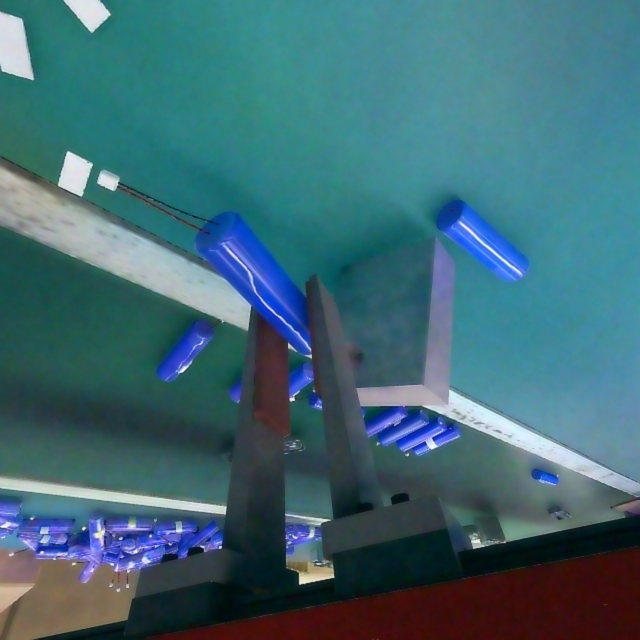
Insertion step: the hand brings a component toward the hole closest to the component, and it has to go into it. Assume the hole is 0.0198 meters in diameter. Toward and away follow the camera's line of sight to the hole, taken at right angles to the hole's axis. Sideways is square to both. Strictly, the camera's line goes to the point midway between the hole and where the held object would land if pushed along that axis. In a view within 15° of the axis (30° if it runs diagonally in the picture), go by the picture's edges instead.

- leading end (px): (313, 338)
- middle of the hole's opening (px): (345, 359)
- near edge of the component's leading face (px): (325, 347)
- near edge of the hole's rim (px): (358, 367)
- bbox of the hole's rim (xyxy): [330, 341, 362, 378]
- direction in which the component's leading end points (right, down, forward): [0.46, 0.56, 0.69]
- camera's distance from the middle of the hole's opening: 18.4 cm

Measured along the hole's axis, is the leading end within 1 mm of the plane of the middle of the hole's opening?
no
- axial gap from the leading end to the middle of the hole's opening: 26.7 mm
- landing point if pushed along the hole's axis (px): (348, 362)

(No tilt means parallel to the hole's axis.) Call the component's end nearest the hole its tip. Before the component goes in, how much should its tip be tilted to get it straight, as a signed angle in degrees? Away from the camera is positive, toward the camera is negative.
-7°

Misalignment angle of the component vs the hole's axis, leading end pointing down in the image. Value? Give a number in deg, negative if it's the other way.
10

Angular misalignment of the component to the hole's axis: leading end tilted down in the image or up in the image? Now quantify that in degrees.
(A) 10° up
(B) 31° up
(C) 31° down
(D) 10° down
D

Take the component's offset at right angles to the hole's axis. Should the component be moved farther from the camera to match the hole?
Yes

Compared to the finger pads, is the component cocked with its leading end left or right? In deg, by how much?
right, 1°
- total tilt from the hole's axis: 12°
